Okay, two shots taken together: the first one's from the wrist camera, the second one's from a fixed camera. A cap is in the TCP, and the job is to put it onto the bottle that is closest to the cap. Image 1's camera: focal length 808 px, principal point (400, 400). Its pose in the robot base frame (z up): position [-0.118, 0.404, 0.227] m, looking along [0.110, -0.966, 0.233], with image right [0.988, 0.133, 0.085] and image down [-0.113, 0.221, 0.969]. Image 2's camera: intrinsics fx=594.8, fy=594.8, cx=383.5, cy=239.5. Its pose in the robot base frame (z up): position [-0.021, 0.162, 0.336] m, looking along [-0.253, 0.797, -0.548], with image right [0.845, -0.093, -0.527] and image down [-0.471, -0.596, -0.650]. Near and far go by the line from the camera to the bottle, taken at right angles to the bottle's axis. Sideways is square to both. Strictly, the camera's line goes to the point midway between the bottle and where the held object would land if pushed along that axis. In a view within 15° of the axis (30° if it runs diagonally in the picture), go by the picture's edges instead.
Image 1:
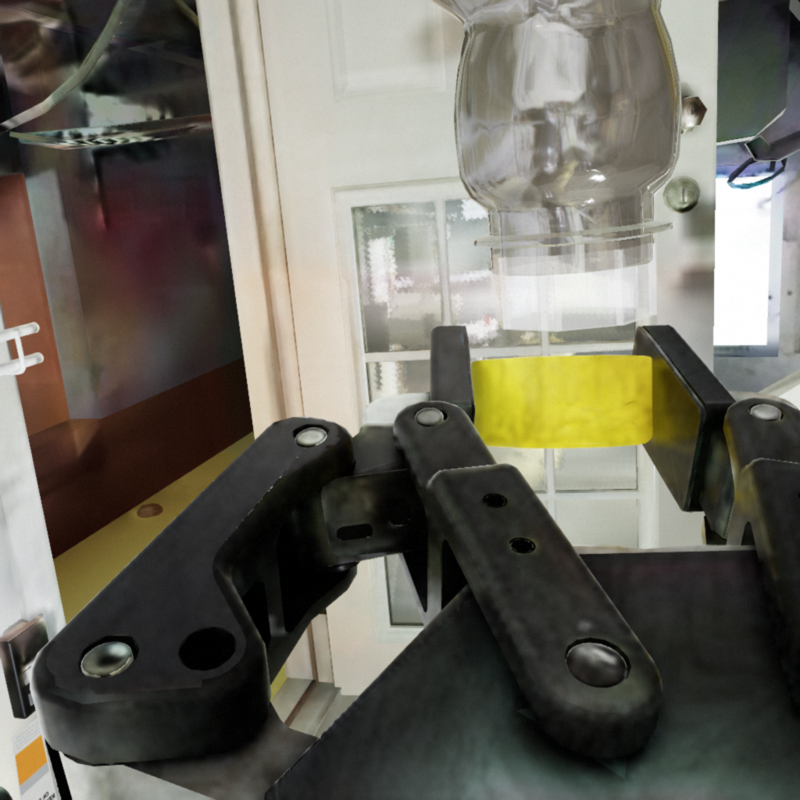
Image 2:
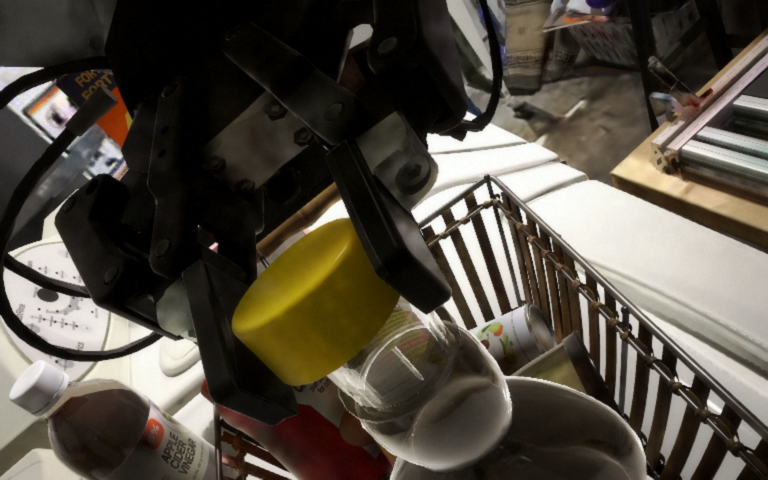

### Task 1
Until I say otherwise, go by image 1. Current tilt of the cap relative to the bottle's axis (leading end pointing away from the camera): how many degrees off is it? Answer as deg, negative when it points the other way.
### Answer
+14
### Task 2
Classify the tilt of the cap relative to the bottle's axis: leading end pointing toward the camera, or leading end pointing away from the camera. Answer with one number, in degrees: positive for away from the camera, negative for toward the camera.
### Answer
+14
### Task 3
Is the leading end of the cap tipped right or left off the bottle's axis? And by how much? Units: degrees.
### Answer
1° right
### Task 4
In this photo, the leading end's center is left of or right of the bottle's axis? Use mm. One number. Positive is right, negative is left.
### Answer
-2.9
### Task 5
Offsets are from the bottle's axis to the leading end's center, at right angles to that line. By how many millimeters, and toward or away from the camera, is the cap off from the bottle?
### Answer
6.8 mm away from the camera.
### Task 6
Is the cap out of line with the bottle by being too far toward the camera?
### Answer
No
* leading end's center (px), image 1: (559, 359)
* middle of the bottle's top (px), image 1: (573, 318)
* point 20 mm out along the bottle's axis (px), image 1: (577, 423)
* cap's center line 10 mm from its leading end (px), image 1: (560, 411)
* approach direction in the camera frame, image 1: [-0.08, -0.97, -0.23]
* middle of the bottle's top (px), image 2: (362, 321)
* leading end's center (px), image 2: (340, 322)
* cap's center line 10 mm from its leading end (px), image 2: (310, 290)
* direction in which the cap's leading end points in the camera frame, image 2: [0.61, 0.72, 0.33]
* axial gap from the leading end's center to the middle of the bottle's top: 8.9 mm
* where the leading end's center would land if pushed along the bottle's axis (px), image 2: (362, 345)
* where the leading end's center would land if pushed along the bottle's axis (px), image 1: (557, 314)
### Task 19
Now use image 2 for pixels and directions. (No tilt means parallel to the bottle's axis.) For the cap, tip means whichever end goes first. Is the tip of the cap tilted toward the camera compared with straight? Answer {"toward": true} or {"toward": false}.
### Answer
{"toward": true}
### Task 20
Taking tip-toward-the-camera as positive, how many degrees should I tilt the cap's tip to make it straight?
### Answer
-14 degrees
